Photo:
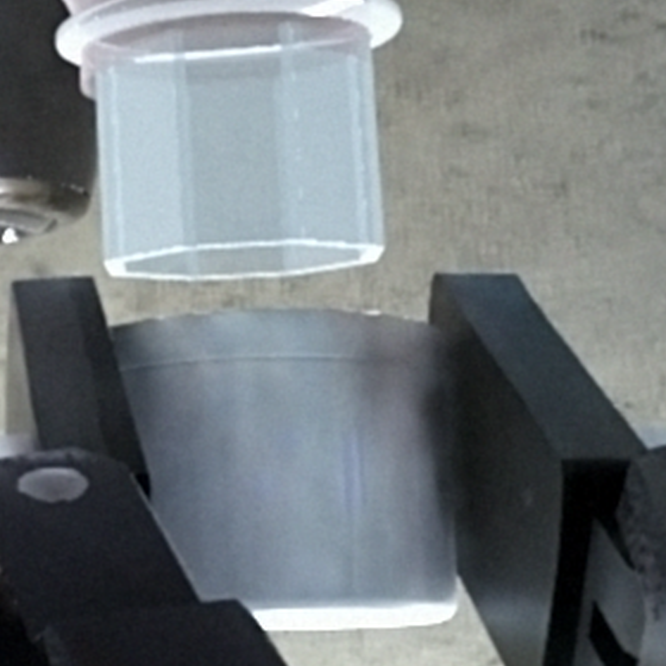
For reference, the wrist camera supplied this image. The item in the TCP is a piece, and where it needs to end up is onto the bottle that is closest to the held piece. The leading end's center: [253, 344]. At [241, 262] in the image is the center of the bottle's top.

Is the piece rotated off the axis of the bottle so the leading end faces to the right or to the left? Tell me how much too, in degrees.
0.3° right

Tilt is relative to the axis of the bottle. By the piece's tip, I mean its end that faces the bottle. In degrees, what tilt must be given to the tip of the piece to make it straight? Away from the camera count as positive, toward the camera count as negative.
-5.7°

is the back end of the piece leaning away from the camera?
no

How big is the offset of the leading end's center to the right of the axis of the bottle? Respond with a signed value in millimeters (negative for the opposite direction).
0.7

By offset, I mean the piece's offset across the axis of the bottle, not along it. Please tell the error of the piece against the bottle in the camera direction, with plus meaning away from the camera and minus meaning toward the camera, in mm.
-12.7 mm

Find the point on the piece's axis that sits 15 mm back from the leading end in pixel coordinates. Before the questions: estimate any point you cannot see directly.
[261, 517]

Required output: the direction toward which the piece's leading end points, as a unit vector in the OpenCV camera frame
[0.00, -0.97, 0.23]

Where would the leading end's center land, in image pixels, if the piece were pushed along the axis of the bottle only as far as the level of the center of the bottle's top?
[248, 243]
